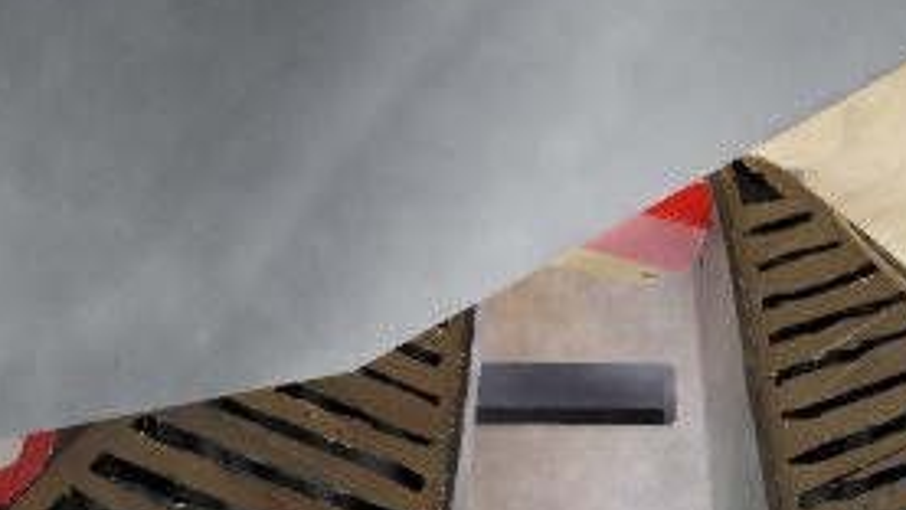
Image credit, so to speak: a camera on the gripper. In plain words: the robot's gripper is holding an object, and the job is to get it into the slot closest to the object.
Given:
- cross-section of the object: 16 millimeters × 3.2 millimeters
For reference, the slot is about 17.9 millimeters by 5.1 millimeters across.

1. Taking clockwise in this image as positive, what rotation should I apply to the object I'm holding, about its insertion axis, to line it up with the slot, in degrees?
-14°
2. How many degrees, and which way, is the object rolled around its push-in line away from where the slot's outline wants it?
14° clockwise.
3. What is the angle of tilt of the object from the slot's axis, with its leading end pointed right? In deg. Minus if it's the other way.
-2
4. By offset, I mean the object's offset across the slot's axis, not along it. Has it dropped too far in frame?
No
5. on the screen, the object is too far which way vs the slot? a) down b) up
b
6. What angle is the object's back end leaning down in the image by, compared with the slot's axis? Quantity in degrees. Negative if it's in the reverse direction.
5
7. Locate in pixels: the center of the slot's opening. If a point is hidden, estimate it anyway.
(564, 393)
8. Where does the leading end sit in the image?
(578, 255)
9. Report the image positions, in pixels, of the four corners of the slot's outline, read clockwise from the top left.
(454, 361), (675, 363), (676, 425), (453, 423)
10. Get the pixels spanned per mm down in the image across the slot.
12.1
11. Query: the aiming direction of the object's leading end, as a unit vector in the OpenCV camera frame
[-0.01, 0.24, 0.97]
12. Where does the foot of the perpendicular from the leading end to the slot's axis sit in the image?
(566, 365)
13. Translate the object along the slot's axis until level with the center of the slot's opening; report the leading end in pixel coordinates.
(576, 288)
